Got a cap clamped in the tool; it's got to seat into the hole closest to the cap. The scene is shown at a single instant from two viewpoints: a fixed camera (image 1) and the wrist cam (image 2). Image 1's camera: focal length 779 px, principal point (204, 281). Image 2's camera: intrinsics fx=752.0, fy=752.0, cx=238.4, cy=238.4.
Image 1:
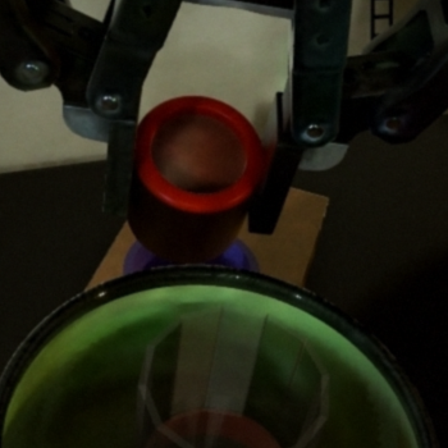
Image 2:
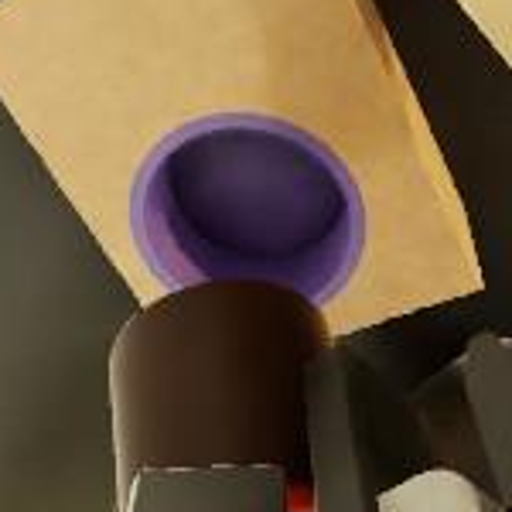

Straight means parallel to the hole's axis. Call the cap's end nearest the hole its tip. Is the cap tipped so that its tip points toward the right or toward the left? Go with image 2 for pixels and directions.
Its tip points toward the left.
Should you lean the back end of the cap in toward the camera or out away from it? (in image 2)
toward
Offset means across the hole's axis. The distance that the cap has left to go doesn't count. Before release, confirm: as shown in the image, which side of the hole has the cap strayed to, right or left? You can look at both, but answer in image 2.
Right
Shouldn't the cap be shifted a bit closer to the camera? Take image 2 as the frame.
Yes
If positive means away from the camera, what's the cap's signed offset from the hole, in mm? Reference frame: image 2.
+7.1 mm
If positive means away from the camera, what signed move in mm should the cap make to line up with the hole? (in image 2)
-7.1 mm
